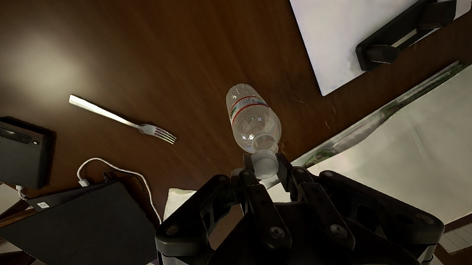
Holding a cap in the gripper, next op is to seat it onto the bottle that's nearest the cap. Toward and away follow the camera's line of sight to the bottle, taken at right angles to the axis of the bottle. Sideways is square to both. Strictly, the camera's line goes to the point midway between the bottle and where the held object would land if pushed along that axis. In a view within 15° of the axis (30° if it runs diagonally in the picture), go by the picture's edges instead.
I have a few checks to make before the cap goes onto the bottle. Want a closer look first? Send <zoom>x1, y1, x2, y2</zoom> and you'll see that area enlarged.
<zoom>220, 110, 320, 210</zoom>
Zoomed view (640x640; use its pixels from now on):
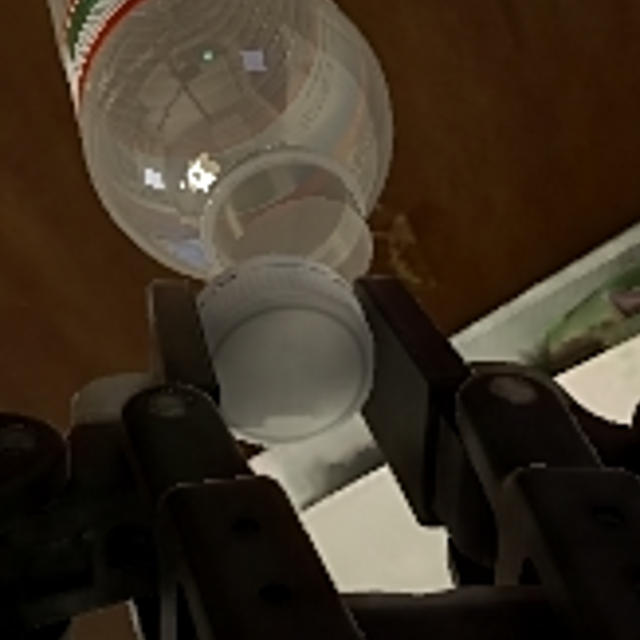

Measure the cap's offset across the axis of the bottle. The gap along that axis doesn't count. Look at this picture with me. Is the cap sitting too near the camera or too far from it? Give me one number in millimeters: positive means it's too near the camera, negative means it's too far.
-3.0 mm

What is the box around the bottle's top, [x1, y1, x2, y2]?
[228, 196, 372, 319]

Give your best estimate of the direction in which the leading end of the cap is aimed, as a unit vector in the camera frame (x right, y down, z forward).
[-0.03, -0.36, 0.93]

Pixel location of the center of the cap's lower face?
[273, 333]

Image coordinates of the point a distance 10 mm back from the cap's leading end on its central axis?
[284, 368]

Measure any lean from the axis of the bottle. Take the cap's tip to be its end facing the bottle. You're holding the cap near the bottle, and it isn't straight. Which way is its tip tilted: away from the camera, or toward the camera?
away

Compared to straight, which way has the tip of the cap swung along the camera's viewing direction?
Away from the camera

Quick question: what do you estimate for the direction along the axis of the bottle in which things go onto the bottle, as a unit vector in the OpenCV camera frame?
[-0.12, -0.47, 0.87]

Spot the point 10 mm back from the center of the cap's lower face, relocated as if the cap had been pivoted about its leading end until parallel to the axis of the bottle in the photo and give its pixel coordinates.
[290, 375]

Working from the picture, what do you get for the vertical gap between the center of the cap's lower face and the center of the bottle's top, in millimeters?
10.4 mm

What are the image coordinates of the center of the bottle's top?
[301, 260]
